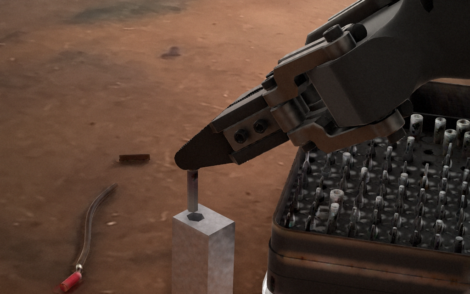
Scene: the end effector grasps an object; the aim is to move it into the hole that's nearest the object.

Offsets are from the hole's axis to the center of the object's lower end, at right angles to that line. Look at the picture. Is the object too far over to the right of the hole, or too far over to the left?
left

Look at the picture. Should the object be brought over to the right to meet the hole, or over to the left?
right

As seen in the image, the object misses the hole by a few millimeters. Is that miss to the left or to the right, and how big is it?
To the left, 1 mm

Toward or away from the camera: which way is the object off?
Away from the camera

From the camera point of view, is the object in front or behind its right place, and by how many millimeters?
Behind, 2 mm
